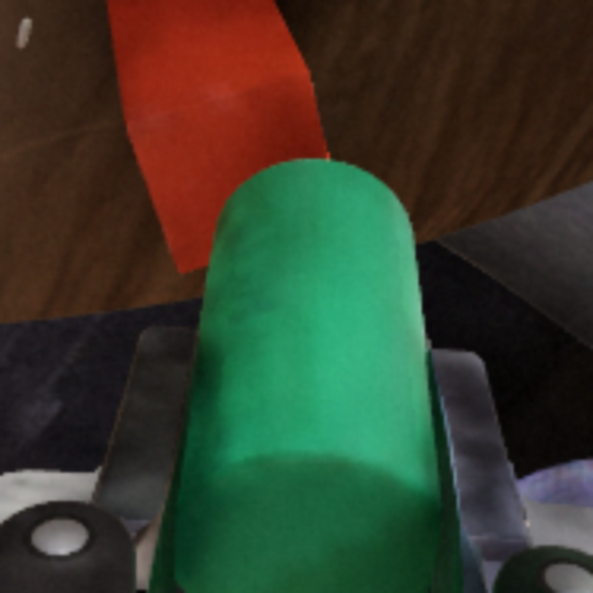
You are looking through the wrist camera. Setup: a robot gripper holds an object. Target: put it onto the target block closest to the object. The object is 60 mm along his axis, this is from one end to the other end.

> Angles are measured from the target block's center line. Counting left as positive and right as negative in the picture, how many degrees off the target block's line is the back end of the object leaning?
11°
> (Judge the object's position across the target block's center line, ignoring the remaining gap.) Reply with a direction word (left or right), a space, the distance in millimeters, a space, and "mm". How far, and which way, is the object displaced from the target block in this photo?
right 7.2 mm
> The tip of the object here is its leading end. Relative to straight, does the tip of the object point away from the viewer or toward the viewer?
away
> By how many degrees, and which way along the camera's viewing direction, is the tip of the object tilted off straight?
4° away from the camera
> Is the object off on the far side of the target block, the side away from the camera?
Yes
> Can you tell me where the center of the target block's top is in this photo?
(240,177)
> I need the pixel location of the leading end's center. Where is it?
(313,244)
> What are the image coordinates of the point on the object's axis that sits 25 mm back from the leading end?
(311,346)
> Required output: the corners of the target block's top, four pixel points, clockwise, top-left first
(122,121), (309,68), (345,228), (178,277)
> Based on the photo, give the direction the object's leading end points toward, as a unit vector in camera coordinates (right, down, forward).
[0.00, -0.60, 0.80]
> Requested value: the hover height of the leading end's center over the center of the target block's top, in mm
18.6 mm
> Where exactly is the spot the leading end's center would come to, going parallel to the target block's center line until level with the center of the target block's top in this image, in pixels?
(290,184)
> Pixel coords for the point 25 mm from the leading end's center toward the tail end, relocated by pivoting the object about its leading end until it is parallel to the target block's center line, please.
(352,346)
